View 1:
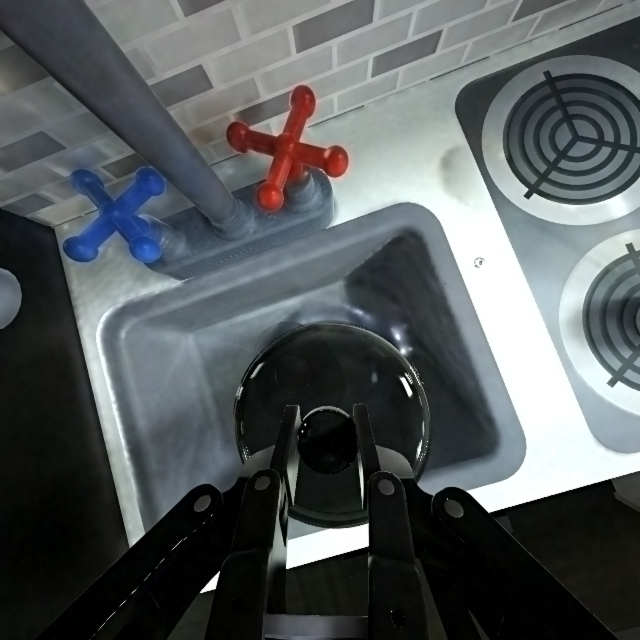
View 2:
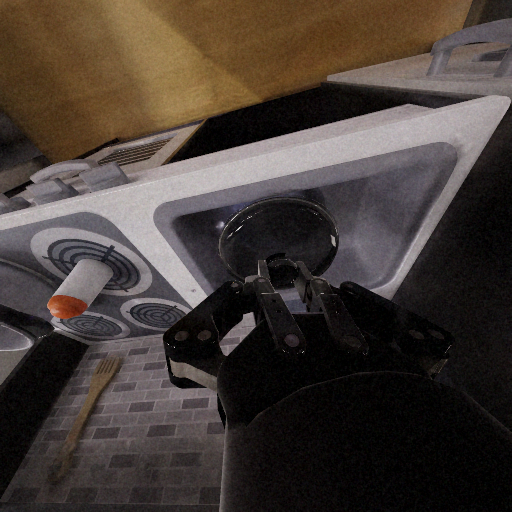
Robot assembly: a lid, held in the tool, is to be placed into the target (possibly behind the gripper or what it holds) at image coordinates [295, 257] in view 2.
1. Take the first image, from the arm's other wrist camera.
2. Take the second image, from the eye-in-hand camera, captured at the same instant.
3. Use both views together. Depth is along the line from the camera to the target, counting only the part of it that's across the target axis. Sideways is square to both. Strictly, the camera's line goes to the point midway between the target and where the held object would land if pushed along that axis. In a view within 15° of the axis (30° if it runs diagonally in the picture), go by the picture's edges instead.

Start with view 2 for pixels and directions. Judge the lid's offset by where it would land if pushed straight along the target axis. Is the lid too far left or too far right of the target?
left
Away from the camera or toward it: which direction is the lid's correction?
Away from the camera.
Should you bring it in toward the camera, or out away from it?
Out away from it
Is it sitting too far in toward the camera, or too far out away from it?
Too far in toward the camera
